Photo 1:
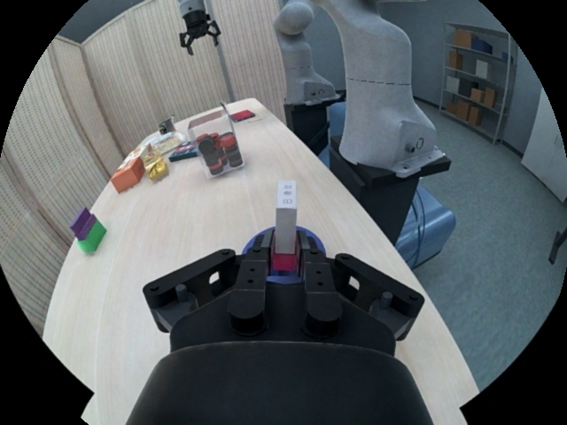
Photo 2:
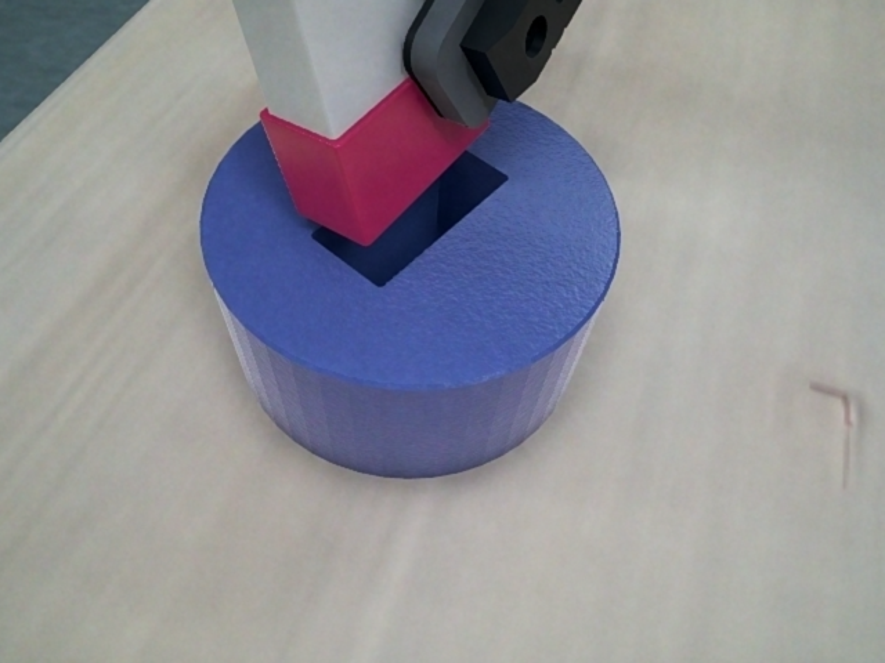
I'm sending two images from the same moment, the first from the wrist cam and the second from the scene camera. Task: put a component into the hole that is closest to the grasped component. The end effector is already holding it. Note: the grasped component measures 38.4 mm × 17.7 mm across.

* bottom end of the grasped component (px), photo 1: (284, 252)
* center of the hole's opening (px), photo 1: (281, 257)
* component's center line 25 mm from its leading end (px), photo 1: (285, 233)
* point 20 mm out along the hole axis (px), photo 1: (277, 244)
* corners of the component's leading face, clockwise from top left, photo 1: (276, 236), (294, 237), (294, 270), (273, 270)
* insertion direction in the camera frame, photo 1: [0.16, 0.71, 0.69]
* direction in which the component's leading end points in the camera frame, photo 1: [-0.02, 0.76, 0.65]
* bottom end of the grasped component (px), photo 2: (396, 167)
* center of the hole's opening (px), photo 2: (414, 205)
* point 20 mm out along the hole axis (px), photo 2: (416, 125)
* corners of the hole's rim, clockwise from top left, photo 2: (308, 235), (442, 135), (510, 177), (380, 289)
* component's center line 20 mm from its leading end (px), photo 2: (376, 75)
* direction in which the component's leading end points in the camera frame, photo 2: [0.12, 0.59, 0.80]
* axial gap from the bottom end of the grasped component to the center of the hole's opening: 7.6 mm
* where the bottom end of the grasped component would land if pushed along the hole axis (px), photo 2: (396, 195)
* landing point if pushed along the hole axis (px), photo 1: (286, 257)
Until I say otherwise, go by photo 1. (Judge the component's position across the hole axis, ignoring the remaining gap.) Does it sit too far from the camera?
No.
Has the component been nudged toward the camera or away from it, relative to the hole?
Toward it
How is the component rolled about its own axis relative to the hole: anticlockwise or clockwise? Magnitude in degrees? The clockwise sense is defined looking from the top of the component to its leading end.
anticlockwise, 4°
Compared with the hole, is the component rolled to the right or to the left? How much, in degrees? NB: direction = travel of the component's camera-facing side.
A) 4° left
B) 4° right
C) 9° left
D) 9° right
B
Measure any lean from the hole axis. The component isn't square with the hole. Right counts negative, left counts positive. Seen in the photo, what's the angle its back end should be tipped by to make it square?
11°
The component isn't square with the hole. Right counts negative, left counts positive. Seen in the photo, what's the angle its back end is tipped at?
-11°
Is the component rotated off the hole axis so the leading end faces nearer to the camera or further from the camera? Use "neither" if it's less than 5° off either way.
neither
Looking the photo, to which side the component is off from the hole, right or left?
Right
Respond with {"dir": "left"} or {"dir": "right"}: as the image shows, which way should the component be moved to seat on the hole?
{"dir": "left"}
